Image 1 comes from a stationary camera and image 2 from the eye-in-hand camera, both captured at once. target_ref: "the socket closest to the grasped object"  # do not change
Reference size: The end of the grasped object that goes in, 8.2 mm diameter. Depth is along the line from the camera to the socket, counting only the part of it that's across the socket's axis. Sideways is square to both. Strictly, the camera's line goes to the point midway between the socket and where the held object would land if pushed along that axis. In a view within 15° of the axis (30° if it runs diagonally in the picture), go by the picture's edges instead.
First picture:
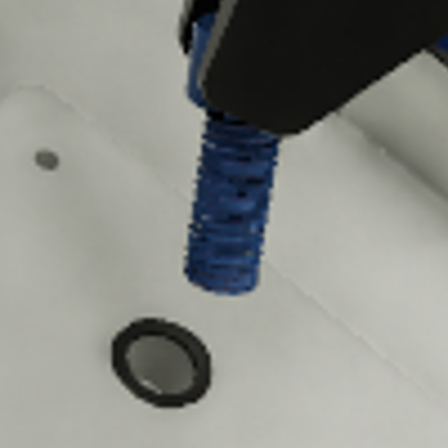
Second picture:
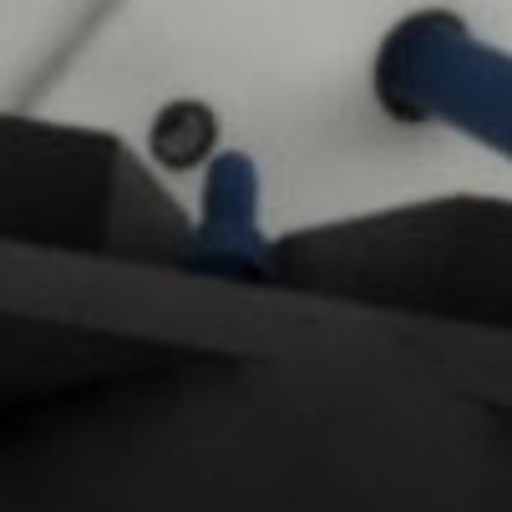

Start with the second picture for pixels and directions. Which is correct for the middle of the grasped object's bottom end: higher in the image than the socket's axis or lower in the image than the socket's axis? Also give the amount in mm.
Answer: 0.6 mm higher
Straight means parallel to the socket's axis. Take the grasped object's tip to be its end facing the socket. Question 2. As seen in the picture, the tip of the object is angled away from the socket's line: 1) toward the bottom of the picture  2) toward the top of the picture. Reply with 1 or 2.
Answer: 2
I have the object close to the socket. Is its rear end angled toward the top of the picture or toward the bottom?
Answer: Bottom
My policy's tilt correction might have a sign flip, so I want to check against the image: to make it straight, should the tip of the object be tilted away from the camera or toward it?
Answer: The tip should be tilted toward the camera.
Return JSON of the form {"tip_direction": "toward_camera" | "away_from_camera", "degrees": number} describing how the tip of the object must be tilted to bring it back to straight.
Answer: {"tip_direction": "toward_camera", "degrees": 14}
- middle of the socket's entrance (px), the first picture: [162, 362]
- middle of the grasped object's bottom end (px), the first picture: [220, 279]
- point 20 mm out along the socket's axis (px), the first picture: [226, 262]
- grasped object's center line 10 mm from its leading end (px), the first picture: [232, 195]
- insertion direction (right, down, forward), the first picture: [-0.44, 0.43, 0.79]
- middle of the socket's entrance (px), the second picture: [183, 135]
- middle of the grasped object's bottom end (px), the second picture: [231, 173]
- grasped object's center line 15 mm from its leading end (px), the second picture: [228, 230]
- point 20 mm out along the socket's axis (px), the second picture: [234, 181]
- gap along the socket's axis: 17.7 mm
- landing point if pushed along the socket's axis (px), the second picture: [187, 133]
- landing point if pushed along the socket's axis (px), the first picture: [164, 367]
